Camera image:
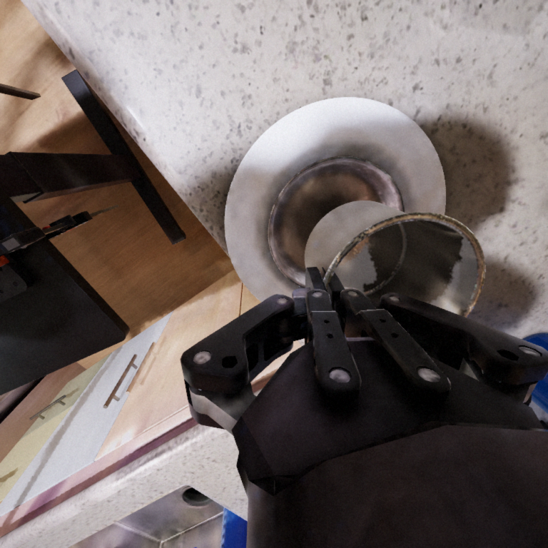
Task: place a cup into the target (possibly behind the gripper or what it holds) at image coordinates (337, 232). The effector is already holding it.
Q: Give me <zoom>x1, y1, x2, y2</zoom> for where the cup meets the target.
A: <zoom>170, 110, 460, 400</zoom>
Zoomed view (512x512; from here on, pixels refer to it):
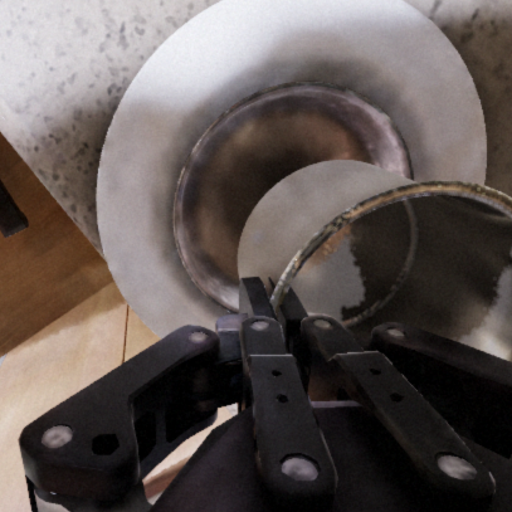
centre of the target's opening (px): (295, 216)
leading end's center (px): (326, 252)
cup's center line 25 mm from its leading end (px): (346, 271)
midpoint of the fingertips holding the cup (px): (259, 303)
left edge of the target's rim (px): (177, 219)
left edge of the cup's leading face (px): (237, 254)
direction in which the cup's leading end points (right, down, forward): [-0.06, -0.41, 0.91]
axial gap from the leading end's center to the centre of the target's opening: 24 mm
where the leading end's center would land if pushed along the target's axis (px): (310, 237)

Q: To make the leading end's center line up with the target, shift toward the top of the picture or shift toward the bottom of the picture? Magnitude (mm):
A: 12 mm up

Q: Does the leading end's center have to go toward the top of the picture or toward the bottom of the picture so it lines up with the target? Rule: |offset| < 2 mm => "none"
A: up

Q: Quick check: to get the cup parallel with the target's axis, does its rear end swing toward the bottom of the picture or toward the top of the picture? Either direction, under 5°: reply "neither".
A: neither
